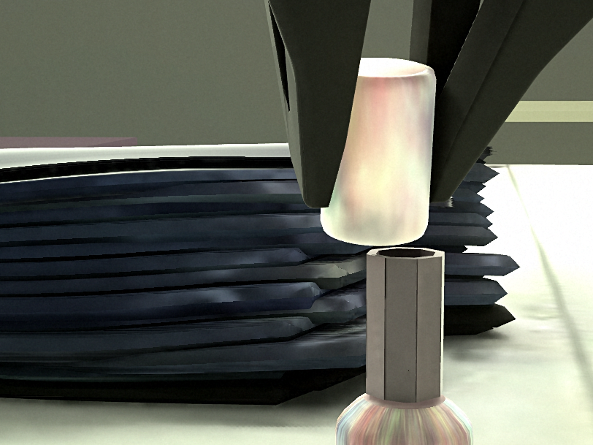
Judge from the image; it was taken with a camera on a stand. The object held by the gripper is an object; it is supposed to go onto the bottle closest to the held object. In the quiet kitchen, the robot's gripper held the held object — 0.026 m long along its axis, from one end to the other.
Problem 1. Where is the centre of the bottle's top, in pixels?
x=405, y=252

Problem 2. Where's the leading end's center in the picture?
x=373, y=229

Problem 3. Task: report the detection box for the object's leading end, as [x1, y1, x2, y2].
[320, 212, 427, 248]

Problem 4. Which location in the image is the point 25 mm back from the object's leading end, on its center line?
x=380, y=72

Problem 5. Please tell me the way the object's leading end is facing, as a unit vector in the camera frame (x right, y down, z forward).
[-0.01, 0.94, 0.34]

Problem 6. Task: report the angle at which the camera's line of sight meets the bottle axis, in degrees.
81°

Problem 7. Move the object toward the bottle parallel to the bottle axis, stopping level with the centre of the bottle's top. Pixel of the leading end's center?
x=373, y=255

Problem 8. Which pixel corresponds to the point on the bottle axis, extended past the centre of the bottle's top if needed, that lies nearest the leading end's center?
x=406, y=227

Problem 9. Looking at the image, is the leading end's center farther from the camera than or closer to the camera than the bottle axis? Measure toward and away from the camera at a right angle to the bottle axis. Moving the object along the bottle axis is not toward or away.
closer

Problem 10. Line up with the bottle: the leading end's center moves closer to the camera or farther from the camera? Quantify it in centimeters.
farther, 0.3 cm

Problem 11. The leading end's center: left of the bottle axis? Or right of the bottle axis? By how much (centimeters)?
left, 0.5 cm

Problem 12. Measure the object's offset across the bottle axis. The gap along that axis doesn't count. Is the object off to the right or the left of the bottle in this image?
The left

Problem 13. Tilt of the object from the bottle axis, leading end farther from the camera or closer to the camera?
farther

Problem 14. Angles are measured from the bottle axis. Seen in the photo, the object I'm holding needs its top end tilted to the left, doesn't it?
Yes

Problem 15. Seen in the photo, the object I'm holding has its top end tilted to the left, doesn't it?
No

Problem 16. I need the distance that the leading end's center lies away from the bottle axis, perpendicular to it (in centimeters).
0.6 cm
